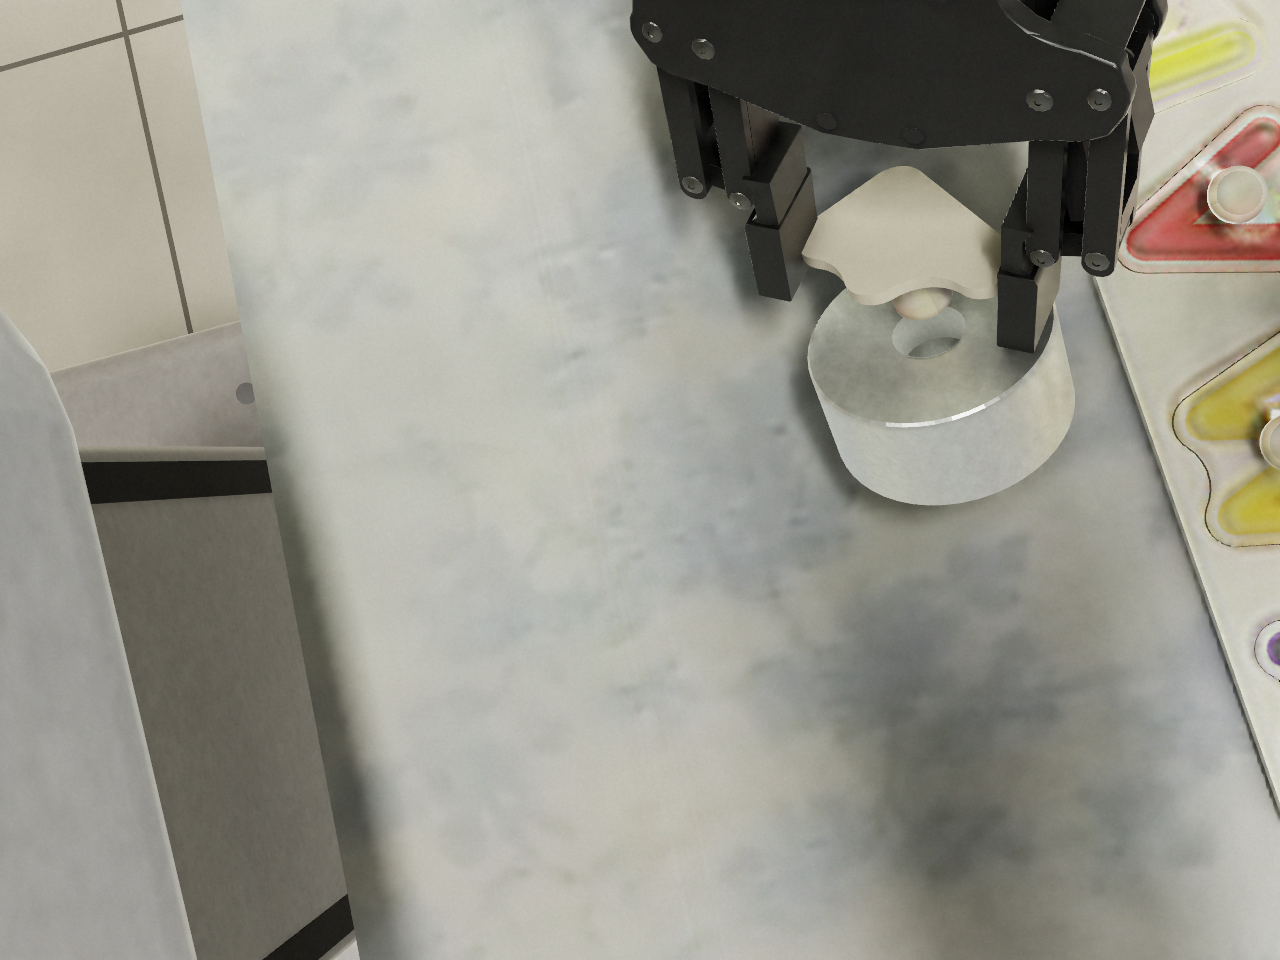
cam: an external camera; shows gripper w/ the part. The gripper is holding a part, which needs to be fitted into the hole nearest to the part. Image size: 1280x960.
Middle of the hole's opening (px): (928, 331)
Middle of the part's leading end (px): (926, 305)
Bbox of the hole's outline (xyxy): [891, 305, 965, 358]
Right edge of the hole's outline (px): (964, 320)
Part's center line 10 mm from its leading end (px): (913, 272)
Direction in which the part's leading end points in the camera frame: [0.38, 0.58, 0.72]
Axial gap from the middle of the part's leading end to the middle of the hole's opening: 2 mm
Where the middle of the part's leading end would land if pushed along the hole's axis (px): (928, 311)
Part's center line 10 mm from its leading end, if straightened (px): (916, 269)

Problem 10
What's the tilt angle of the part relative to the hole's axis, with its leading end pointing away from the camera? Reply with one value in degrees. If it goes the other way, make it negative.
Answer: 3

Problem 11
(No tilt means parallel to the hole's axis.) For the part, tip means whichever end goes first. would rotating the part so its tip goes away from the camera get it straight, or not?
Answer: no

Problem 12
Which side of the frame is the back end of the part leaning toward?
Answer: Left

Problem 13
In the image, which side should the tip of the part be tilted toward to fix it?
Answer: Left

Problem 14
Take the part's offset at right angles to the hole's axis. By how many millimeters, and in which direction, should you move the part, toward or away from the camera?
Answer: 6 mm toward the camera
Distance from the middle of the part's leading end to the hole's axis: 6 mm
